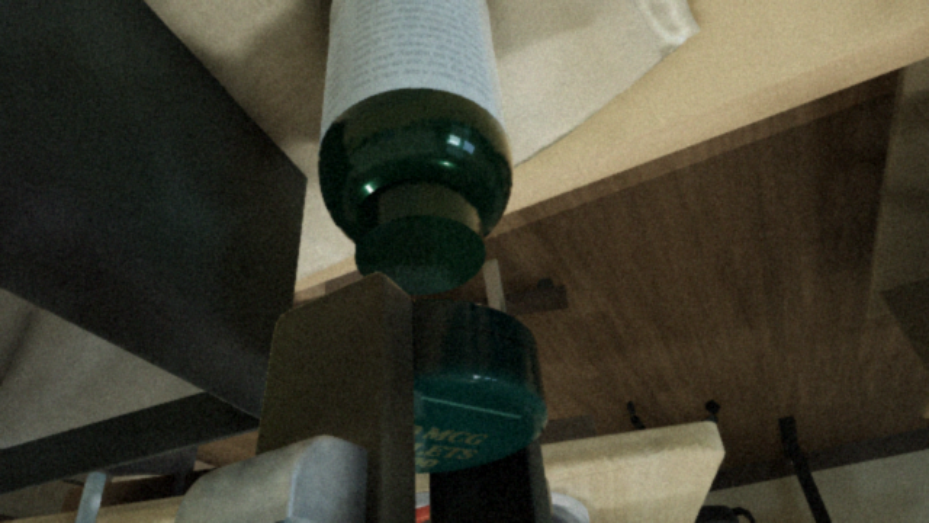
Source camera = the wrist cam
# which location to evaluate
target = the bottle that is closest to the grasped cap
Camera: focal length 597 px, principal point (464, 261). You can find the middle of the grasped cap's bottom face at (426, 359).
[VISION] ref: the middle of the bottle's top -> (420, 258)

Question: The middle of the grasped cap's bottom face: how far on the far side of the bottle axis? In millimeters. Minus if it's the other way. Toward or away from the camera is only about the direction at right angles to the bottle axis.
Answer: -15

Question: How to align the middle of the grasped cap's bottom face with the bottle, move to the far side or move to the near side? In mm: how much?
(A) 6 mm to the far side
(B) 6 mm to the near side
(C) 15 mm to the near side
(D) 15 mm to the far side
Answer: D

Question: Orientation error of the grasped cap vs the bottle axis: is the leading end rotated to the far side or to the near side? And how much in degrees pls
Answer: Far side, 1°

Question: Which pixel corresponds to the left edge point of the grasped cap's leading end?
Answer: (313, 366)

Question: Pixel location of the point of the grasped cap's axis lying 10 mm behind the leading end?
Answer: (428, 412)

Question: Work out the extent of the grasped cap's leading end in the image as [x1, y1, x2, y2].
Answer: [312, 297, 537, 406]

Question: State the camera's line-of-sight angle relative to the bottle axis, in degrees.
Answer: 53°

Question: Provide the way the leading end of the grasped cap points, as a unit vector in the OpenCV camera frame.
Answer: [-0.08, -0.79, 0.61]

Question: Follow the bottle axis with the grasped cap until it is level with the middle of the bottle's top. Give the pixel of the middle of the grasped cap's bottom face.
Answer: (420, 216)
